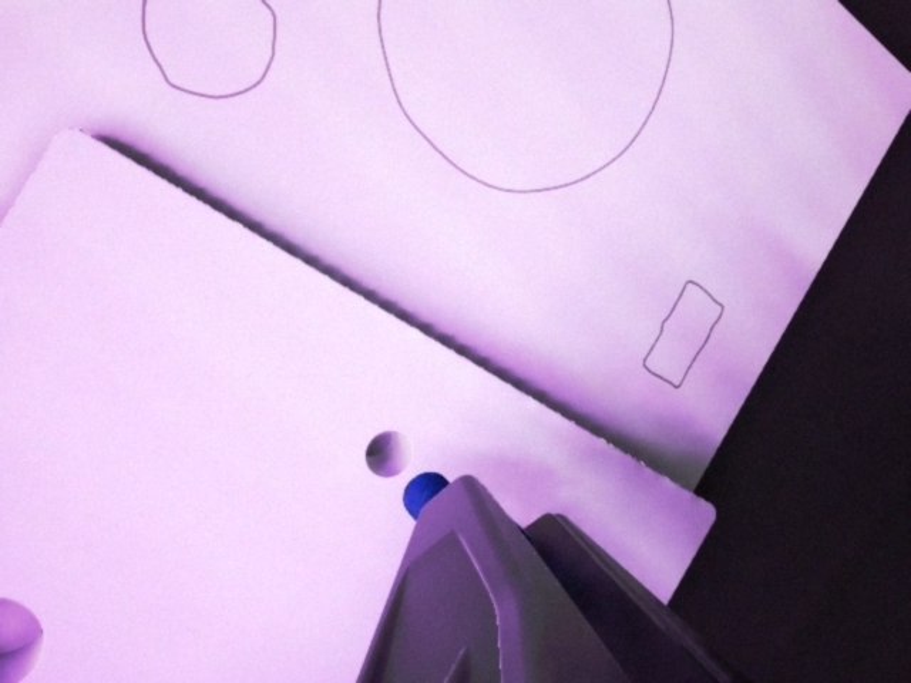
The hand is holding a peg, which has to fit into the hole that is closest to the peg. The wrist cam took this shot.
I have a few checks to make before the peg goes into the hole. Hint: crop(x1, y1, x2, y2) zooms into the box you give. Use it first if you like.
crop(330, 400, 480, 550)
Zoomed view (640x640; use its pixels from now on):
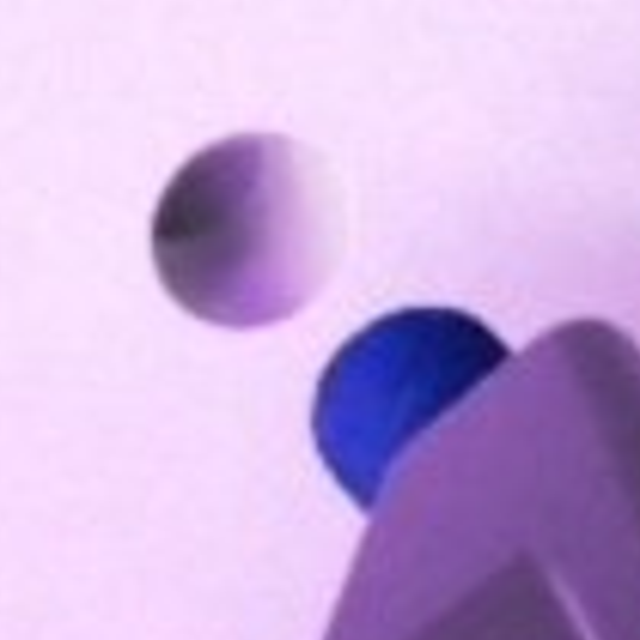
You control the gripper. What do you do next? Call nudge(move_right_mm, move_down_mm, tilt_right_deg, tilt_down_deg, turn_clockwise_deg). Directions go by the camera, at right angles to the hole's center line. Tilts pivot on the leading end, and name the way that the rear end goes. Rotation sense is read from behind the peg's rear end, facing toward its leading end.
nudge(1.5, 1.3, 0, 0, 0)
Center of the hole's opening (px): (254, 231)
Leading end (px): (410, 401)
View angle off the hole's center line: 23 deg
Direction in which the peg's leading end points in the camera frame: [-0.34, -0.17, 0.93]
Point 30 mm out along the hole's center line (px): (481, 463)
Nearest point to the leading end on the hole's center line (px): (448, 429)
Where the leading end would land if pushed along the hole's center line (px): (220, 206)
